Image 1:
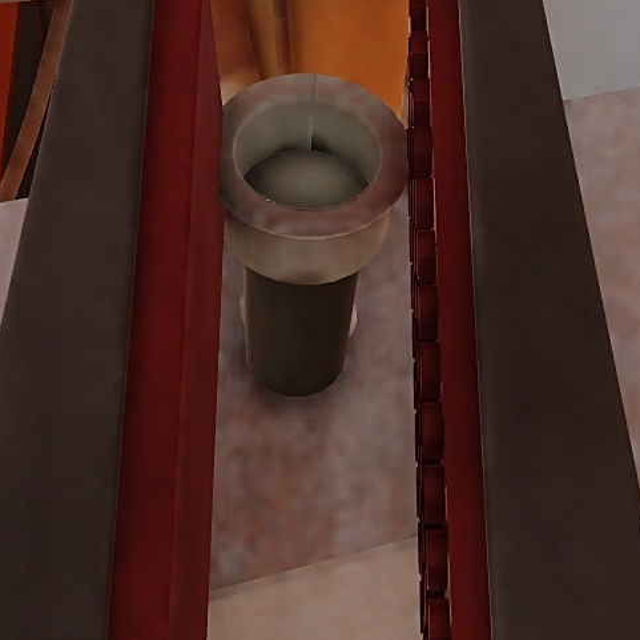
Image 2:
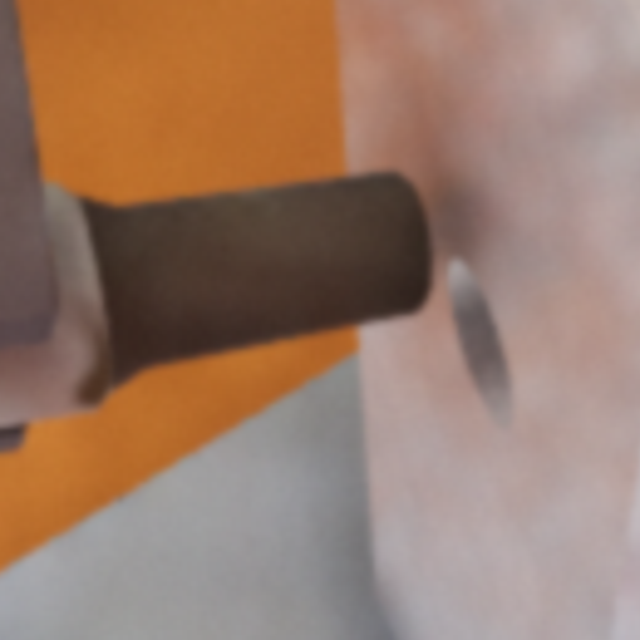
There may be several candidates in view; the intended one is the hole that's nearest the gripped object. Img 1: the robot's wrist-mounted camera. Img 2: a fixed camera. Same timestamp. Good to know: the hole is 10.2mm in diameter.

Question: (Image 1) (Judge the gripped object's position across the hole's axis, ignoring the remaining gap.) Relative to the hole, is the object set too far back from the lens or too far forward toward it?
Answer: Too far forward toward the lens, 6.8 mm.
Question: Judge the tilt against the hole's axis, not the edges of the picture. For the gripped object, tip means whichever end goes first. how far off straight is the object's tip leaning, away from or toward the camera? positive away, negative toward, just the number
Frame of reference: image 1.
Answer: +7°
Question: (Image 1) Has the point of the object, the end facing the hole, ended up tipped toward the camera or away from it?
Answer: Away from it
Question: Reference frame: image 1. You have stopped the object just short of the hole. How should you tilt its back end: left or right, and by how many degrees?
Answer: Right, 4°
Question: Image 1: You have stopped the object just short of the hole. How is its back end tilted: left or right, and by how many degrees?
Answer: Left, 4°
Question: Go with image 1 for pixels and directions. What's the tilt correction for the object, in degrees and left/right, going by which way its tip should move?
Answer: 4° left
